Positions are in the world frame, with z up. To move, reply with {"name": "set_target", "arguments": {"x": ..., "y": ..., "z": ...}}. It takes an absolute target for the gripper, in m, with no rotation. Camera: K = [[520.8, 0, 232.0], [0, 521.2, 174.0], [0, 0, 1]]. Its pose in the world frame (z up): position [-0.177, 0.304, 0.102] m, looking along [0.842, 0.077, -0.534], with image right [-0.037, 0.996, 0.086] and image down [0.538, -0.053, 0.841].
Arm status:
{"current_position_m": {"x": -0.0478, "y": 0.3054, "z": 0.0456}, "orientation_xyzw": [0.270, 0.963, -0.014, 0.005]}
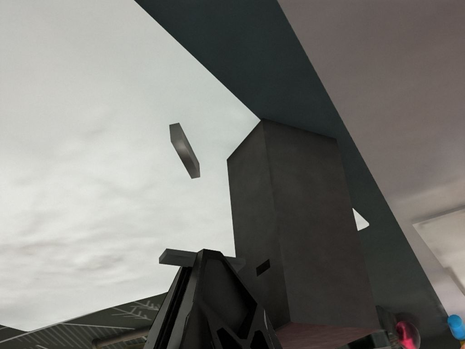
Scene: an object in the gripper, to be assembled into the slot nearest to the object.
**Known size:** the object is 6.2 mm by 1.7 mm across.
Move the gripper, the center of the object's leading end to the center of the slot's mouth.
{"name": "set_target", "arguments": {"x": -0.0472, "y": 0.3115, "z": 0.0463}}

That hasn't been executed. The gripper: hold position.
{"name": "set_target", "arguments": {"x": -0.0478, "y": 0.3054, "z": 0.0456}}
